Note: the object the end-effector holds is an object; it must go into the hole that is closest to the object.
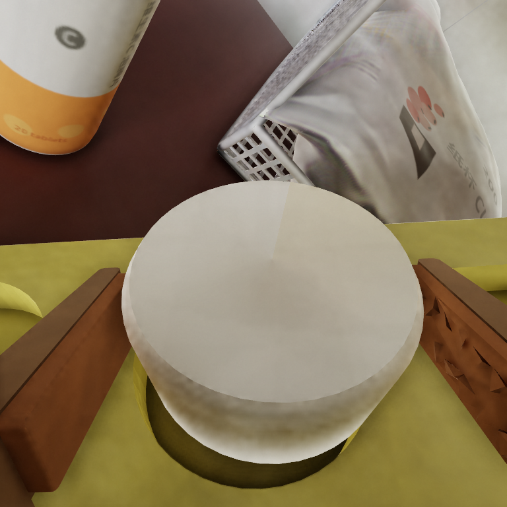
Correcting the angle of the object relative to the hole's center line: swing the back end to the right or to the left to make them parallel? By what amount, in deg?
1° right
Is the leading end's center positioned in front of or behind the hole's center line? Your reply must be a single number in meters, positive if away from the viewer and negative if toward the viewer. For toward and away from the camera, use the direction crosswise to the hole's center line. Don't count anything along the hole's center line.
0.000
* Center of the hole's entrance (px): (253, 347)
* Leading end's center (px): (266, 329)
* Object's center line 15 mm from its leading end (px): (270, 288)
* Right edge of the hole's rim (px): (371, 359)
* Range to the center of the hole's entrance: 8.2 cm
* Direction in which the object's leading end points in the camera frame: [-0.01, 0.69, 0.72]
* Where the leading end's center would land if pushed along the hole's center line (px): (264, 348)
